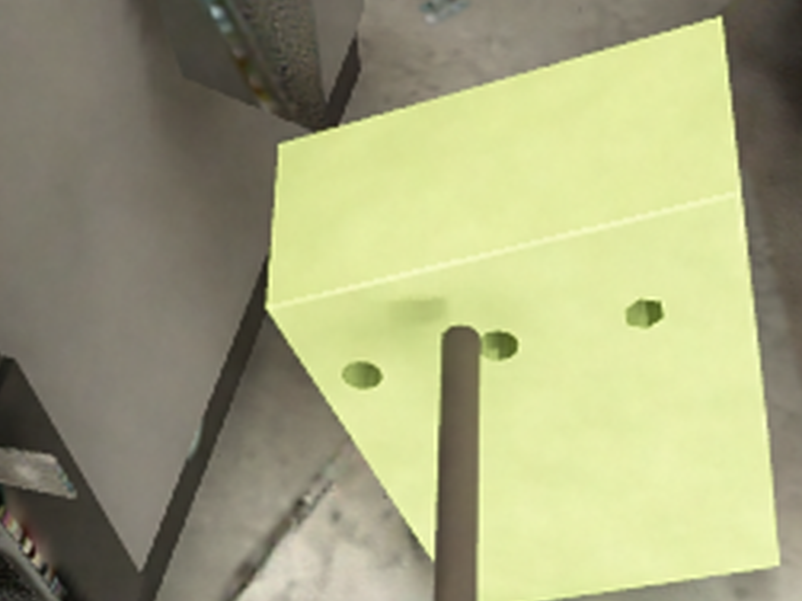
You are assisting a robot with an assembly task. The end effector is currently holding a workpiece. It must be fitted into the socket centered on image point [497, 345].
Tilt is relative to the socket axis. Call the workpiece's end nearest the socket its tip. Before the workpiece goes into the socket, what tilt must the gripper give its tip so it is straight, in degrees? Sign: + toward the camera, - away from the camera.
+4°

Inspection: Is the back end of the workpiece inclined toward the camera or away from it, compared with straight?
The back end is inclined 4° toward the camera.

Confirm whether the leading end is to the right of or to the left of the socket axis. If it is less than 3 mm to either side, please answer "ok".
left

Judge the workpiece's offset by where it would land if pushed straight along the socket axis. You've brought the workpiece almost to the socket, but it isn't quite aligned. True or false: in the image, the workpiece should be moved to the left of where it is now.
False

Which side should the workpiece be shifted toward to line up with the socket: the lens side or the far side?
the far side

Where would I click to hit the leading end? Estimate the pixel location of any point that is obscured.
(461, 340)

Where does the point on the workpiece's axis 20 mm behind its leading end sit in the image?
(458, 457)

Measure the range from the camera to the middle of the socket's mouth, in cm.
18.1 cm

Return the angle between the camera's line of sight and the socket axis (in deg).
49°

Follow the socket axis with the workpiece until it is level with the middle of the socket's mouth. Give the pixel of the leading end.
(461, 295)

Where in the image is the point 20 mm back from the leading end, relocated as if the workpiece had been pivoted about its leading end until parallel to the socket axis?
(459, 464)
